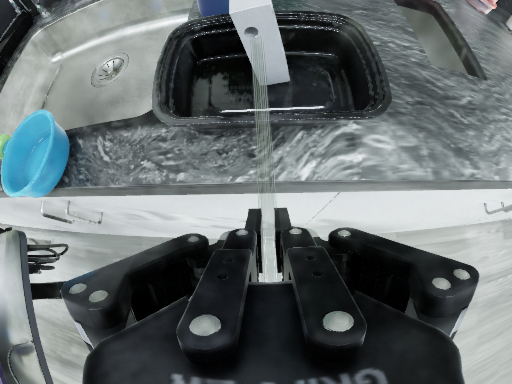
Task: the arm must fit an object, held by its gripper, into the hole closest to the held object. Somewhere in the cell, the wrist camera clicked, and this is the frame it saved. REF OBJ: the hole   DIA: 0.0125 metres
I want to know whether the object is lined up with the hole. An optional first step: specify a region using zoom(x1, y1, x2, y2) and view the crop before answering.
zoom(210, 0, 310, 100)
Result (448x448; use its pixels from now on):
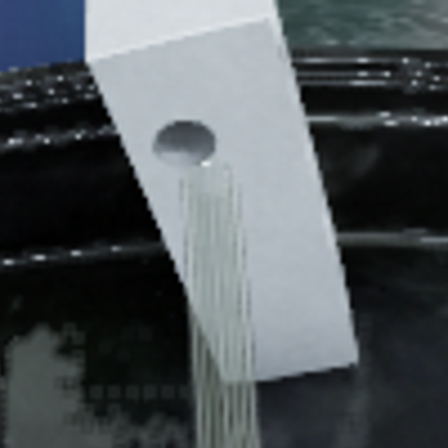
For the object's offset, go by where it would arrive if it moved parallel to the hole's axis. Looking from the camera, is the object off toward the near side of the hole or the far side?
Near side
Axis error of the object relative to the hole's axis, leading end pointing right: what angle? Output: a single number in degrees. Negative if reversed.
1
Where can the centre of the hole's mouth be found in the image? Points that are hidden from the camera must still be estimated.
(184, 144)
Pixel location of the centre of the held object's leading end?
(209, 177)
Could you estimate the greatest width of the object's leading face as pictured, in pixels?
56 px
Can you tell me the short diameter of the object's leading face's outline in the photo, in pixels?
41 px
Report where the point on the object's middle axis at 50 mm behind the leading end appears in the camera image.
(223, 367)
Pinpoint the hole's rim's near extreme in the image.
(182, 120)
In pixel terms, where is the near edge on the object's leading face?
(207, 156)
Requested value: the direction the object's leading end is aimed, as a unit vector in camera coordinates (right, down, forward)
[-0.04, -0.96, 0.28]
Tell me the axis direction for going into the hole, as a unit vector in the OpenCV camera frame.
[-0.06, -0.96, 0.26]
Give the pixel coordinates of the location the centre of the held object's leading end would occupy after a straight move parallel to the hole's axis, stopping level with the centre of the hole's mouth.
(205, 136)
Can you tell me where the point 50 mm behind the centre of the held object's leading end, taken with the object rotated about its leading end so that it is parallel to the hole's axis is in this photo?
(226, 371)
